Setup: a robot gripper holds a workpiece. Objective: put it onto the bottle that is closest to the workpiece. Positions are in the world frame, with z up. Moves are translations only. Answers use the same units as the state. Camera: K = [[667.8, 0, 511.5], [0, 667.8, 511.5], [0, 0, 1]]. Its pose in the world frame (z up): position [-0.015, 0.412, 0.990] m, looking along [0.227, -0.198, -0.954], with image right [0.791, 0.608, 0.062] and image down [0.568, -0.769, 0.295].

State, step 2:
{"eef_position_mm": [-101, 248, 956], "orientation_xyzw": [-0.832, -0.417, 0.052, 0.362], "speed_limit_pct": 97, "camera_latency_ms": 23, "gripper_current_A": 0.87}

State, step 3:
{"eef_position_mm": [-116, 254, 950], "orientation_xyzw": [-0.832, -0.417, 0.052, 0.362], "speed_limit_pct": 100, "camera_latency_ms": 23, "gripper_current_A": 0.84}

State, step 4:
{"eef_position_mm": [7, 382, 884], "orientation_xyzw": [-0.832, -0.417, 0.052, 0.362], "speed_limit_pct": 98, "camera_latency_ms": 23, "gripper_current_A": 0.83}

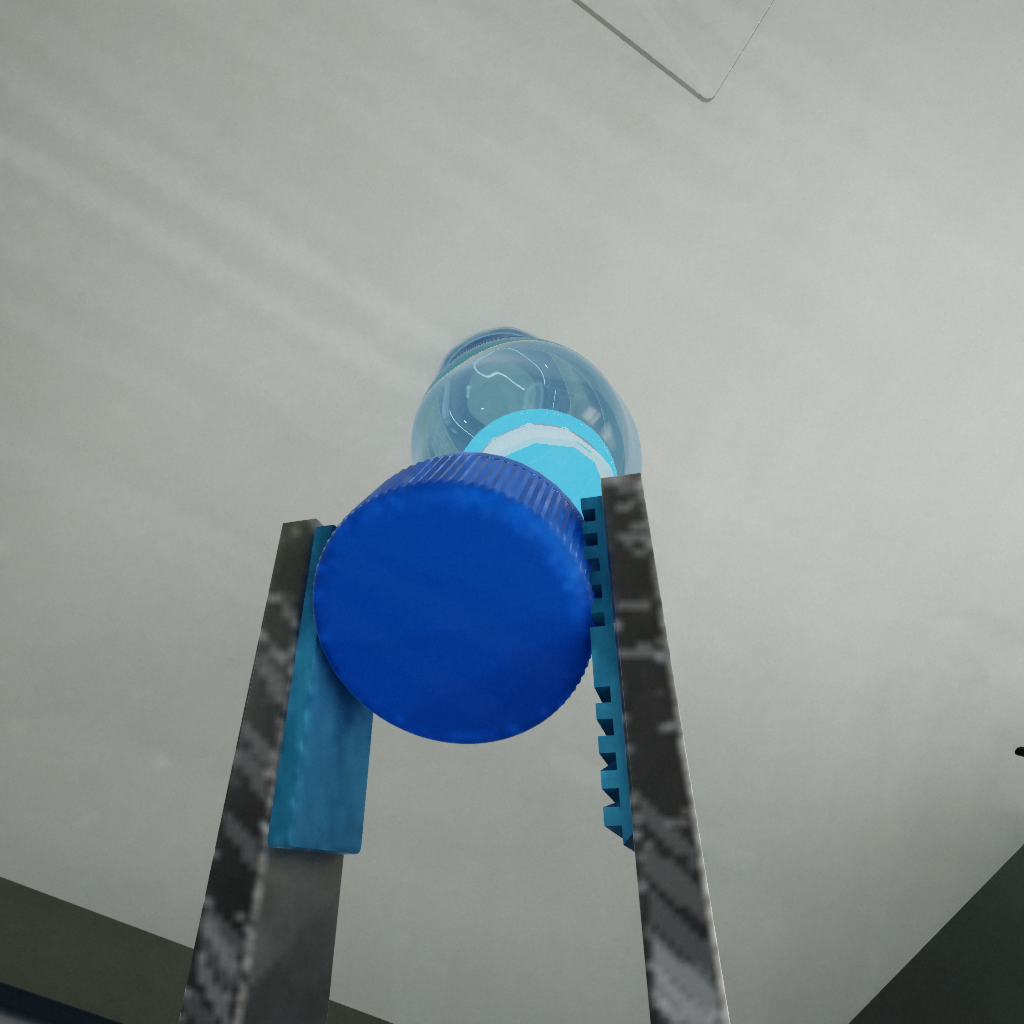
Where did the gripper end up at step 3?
[-116, 254, 950]

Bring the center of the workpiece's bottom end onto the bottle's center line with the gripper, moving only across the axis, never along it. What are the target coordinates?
[21, 390, 884]
